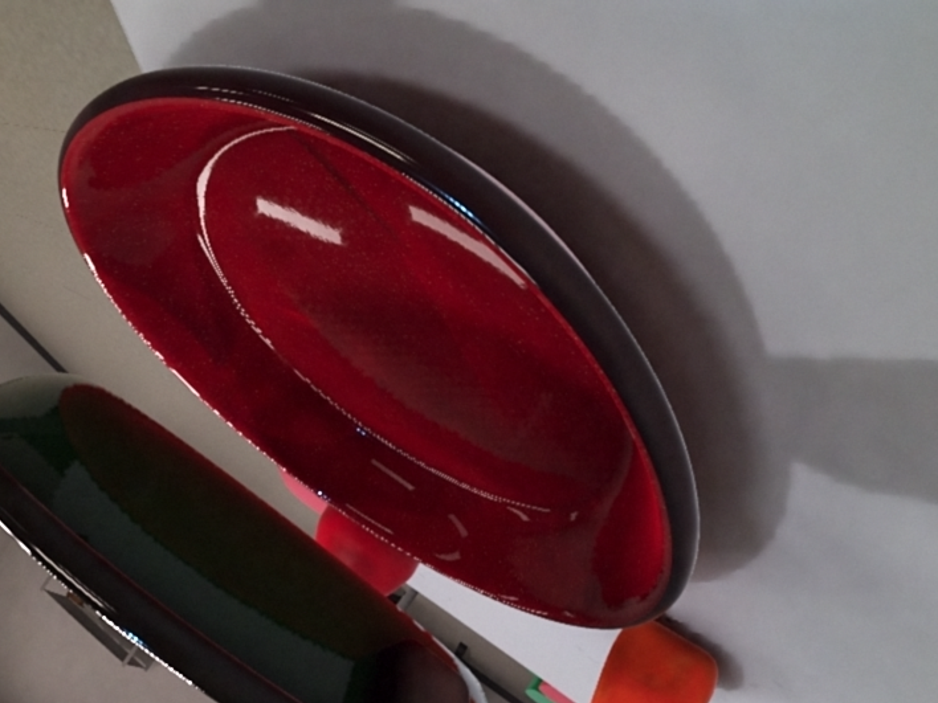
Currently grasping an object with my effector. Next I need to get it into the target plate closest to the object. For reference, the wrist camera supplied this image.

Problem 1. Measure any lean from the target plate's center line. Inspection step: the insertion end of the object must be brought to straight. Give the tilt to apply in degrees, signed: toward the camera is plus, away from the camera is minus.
-5°
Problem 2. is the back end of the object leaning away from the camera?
yes
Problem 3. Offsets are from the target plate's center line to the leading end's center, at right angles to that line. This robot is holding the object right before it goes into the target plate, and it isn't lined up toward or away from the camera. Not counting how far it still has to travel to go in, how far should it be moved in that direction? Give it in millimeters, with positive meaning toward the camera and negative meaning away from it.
+5.4 mm
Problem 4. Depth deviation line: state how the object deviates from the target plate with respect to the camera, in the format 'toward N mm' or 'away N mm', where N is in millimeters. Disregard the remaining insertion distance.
away 5.4 mm
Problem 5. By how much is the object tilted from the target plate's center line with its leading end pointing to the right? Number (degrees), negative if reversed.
0
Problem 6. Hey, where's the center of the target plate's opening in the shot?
(329, 410)
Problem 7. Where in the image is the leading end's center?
(279, 526)
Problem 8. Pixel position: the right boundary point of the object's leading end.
(462, 668)
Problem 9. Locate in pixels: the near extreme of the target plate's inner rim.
(466, 229)
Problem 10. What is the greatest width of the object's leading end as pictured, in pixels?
502 px
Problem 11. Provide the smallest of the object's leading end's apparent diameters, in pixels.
19 px
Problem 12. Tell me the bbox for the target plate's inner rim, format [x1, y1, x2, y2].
[72, 106, 661, 620]
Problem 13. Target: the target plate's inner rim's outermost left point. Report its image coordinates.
(76, 226)
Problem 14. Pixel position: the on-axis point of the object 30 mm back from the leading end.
(224, 598)
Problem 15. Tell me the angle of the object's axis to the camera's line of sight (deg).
88°
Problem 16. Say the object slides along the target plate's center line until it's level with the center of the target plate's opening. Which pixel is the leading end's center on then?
(352, 434)
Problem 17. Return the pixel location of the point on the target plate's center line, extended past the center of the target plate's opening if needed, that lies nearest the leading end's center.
(253, 503)
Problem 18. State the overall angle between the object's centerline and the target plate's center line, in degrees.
5°
